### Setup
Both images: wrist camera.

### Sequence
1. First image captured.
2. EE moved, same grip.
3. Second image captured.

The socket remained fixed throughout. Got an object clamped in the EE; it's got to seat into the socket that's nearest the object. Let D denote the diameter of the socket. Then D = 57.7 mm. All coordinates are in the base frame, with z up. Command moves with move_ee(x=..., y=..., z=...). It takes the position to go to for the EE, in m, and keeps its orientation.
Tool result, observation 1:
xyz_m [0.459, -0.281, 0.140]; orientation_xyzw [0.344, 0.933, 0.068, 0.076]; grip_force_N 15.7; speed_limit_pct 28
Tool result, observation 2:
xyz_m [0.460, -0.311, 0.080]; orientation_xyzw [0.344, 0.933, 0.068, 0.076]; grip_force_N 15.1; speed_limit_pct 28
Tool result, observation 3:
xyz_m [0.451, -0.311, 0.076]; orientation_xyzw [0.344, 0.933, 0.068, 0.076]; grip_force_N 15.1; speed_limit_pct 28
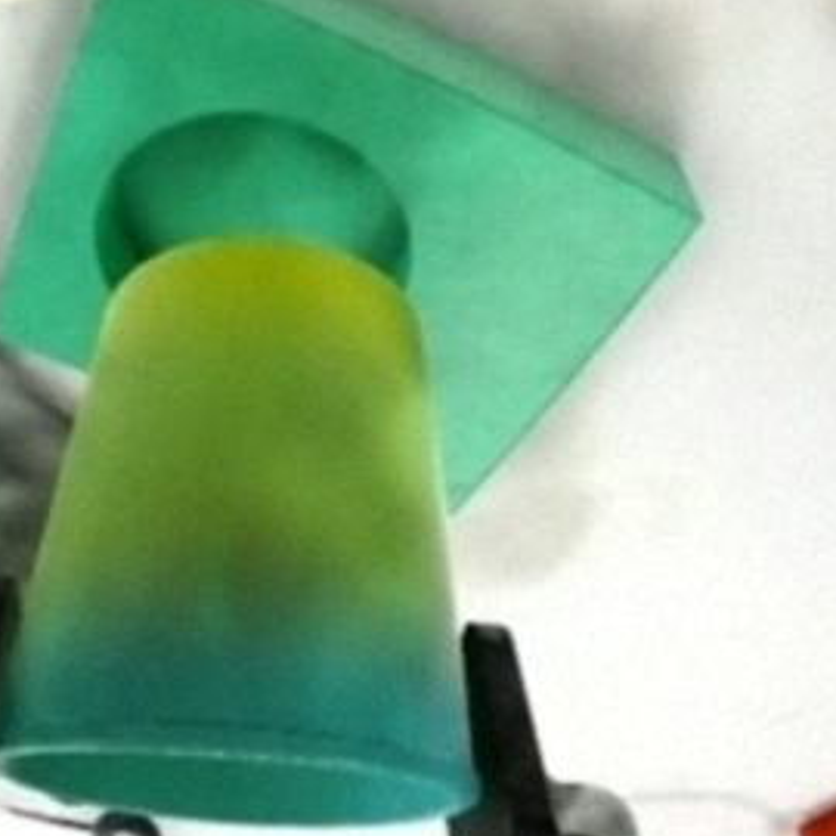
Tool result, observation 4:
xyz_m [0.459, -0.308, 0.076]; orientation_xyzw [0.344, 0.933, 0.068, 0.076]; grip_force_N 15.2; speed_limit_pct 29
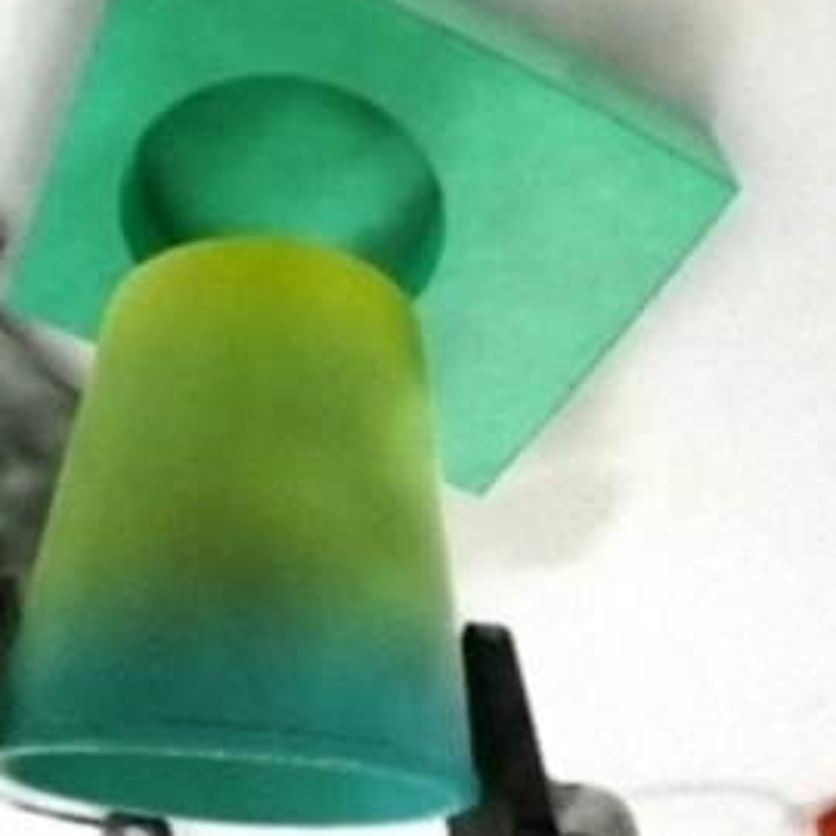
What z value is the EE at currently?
0.076

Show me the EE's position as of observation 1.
[0.459, -0.281, 0.140]
